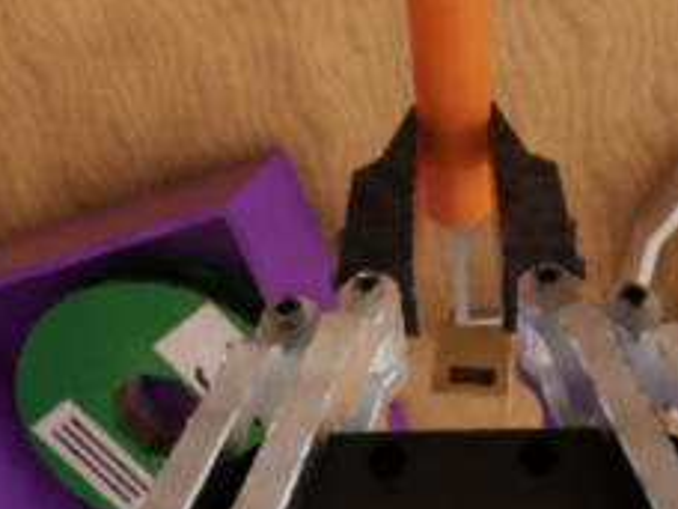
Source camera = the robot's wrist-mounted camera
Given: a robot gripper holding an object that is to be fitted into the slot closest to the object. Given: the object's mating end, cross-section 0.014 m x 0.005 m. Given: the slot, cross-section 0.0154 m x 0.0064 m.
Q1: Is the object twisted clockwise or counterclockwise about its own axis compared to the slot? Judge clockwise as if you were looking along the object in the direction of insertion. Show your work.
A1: Across its leading end, its midline runs from [455, 319] to [500, 317]
Matched to the slot, that would run from [455, 316] to [501, 319]
So it's rolled about 8° counterclockwise
Answer: counterclockwise

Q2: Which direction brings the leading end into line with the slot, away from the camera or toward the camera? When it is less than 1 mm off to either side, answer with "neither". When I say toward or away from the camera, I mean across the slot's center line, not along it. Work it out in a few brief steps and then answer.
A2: Leading end at [478, 318], slot at [471, 376]
Gap along the axis ≈ 25.7 mm
Pushed straight in, it lands at [480, 368]
Its miss has a component of 7.8 px away from the camera
Scale that way ≈ 2.71 px/mm
Offset = 7.8 / 2.71 = 2.9 mm
Answer: toward

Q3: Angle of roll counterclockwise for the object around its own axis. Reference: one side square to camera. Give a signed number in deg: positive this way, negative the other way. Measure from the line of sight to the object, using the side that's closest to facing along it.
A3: 3

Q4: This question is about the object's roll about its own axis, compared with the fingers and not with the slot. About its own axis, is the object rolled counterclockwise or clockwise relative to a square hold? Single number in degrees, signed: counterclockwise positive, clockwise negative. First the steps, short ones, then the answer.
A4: Across its leading end, its midline runs from [455, 319] to [500, 317]
Square in the fingers, that would run from [455, 318] to [501, 317]
So it's rolled about 1° counterclockwise
Answer: 1

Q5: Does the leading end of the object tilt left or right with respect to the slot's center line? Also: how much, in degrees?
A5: left, 1 deg

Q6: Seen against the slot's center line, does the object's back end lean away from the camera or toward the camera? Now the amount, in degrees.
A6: toward, 2 deg
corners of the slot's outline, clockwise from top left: [449, 366], [495, 368], [494, 386], [447, 383]
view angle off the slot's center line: 33 deg
